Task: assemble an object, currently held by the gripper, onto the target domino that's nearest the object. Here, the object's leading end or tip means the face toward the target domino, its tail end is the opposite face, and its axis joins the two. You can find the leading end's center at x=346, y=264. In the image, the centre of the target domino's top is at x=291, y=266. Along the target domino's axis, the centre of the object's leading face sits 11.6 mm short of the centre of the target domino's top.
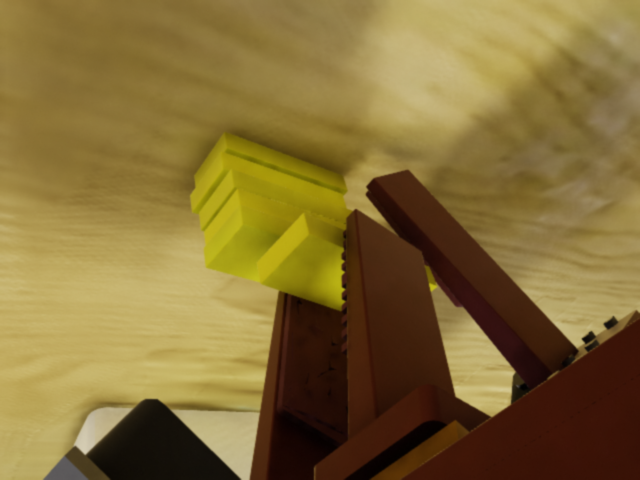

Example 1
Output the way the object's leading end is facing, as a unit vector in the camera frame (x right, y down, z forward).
[-0.20, -0.72, 0.67]
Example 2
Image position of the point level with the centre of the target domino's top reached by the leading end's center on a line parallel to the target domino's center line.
x=337, y=231
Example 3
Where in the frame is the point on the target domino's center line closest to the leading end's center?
x=298, y=299
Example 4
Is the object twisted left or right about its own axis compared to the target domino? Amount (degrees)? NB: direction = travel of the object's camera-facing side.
right, 3°
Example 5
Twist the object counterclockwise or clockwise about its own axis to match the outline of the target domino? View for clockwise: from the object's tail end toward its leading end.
counterclockwise
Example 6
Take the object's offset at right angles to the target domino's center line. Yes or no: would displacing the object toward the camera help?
No
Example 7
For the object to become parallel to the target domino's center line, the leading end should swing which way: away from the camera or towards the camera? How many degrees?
towards, 3°
